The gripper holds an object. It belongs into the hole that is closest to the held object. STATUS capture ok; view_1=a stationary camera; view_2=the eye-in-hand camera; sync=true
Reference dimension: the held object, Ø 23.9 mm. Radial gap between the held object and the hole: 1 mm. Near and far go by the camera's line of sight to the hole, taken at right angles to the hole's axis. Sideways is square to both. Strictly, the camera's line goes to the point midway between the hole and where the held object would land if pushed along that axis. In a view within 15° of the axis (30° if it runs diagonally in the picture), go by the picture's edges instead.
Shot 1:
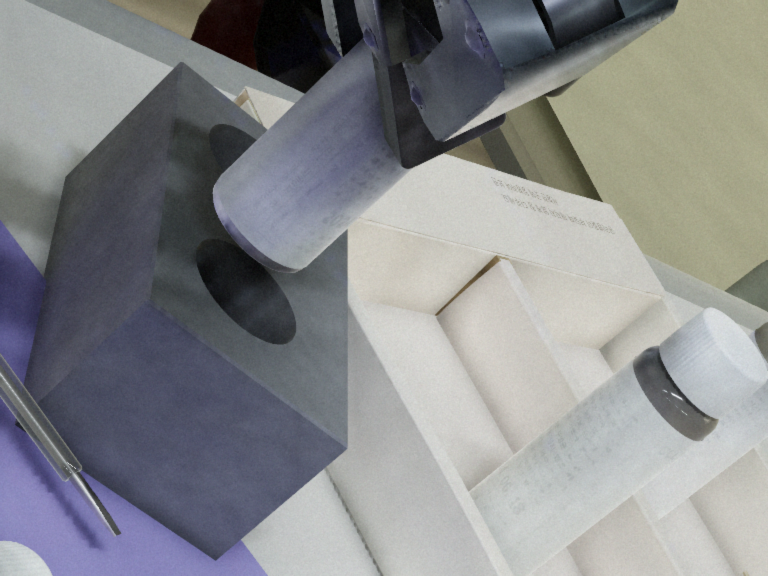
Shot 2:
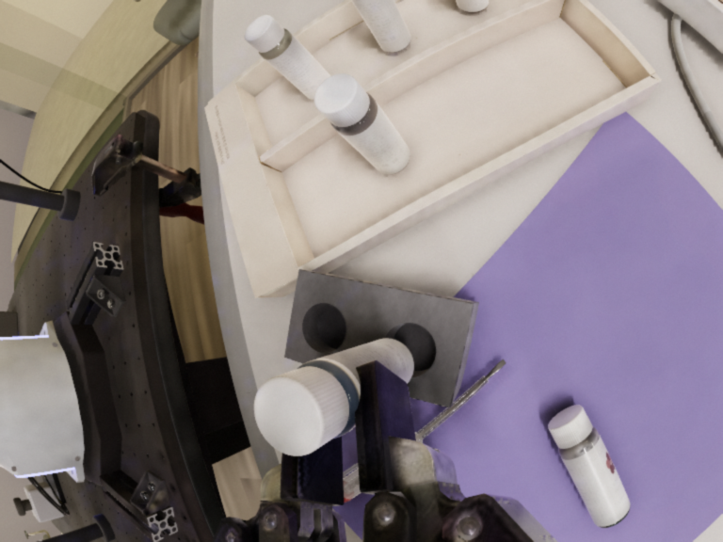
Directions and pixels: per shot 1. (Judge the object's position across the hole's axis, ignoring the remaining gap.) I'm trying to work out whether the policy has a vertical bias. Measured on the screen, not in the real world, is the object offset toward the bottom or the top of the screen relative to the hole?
Top
